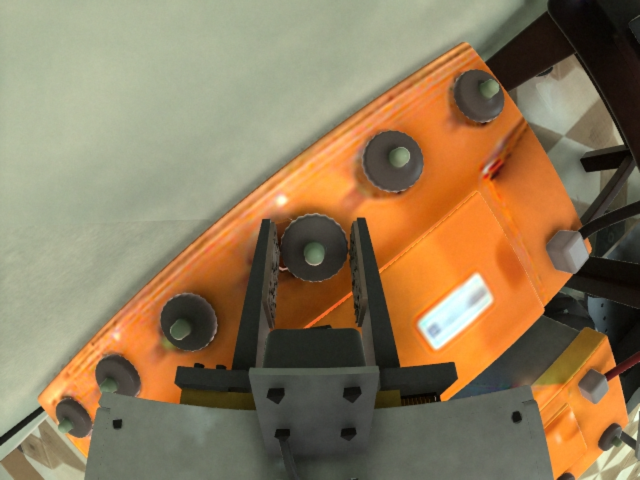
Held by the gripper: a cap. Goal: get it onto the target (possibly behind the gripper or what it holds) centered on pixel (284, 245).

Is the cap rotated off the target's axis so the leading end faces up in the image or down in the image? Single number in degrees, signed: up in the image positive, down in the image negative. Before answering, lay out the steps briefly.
Leading end at [314, 246]
20 mm back along its center line: [314, 254]
If it were straight, that would be at [315, 249]
The difference has a component of 5.1 px down in the image
At about 2.1 px/mm, that's 5.1 / 2.1 = 2.4 mm
Its back end leans asin(2.4 / 20) = 7° that way, so its leading end points up in the image
So: 7
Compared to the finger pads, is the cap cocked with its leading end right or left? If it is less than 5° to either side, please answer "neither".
neither
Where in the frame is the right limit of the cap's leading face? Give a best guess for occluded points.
[347, 246]
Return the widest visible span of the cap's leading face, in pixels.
67
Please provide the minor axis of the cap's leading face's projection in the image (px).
65
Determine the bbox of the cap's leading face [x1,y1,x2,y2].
[280, 212, 347, 278]
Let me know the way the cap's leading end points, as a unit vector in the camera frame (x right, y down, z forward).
[-0.02, -0.19, 0.98]
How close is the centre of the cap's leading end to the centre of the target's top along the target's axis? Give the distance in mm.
Hard to tell when looking along the axis: probably 1 to 20 mm. A side view would settle it.
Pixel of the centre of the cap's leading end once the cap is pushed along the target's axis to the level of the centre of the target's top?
[314, 245]
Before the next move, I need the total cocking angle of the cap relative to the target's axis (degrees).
7
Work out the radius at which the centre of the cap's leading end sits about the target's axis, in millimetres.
16.1
